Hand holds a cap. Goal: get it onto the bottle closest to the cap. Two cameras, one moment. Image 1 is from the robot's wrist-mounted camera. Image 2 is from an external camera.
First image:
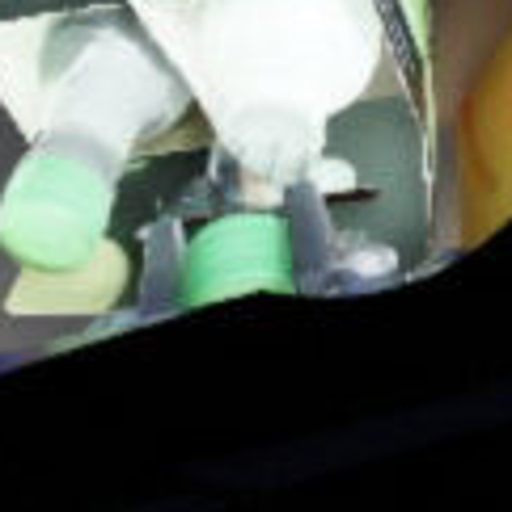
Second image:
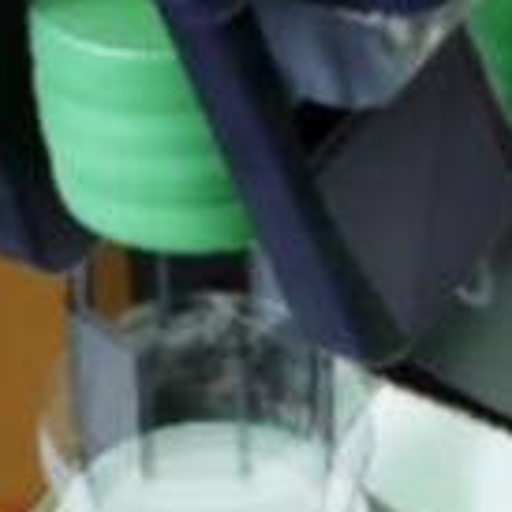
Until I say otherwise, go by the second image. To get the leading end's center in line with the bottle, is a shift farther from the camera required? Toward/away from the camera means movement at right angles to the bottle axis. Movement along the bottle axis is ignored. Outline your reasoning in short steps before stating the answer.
The second image: leading end at [225, 168], bottle at [197, 270]
The first image: leading end at [247, 252], bottle at [255, 214]
Let g be the gap along the axis, d the offset away from the second image's camera, and s the offset to the right in the second image
s ≈ 2.5 mm
In the second image it looks 7.5 mm out along the axis: 0.74 g + 0.67 d = 7.5
In the first image it looks 0.0 mm across the axis (right is positive): 0.91 d - 0.41 s = 0.0
Solving: g = 9.1 mm, d = 1.1 mm
Final answer: no

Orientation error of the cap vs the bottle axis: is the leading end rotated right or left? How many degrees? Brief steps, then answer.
Leading end at [225, 168]
10 mm back along its center line: [205, 54]
If it were straight, that would be at [220, 67]
The difference has a component of 14.9 px left
At about 13.47 px/mm, that's 14.9 / 13.47 = 1.1 mm
Its rear end leans asin(1.1 / 10) = 6° that way, so its leading end points right
Final answer: right, 6 deg

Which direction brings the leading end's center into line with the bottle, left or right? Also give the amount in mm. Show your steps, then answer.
Leading end at [225, 168], bottle at [197, 270]
Gap along the axis ≈ 9.2 mm
Pushed straight on, it lands at [230, 259]
Its miss has a component of 32.6 px right
Scale that way ≈ 13.22 px/mm
Offset = 32.6 / 13.22 = 2.5 mm
Final answer: left, 2.5 mm

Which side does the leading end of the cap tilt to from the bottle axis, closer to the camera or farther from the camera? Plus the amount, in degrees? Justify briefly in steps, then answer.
If it were straight, the cap would be seen about 49° from end-on
It's seen about 60° from end-on
Its rear end leans 60 - 49 = 11° farther from the camera, so its leading end points closer to the camera
Final answer: closer, 11 deg
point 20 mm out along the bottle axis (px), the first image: [241, 282]
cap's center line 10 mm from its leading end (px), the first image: [250, 288]
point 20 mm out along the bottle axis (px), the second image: [187, 70]
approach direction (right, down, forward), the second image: [0.06, 0.73, 0.68]
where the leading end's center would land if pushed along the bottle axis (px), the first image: [253, 222]

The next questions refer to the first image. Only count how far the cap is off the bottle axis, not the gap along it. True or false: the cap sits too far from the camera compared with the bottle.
True

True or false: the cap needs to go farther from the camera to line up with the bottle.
False

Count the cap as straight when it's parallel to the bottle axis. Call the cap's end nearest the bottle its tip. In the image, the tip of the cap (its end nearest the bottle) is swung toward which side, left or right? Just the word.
left
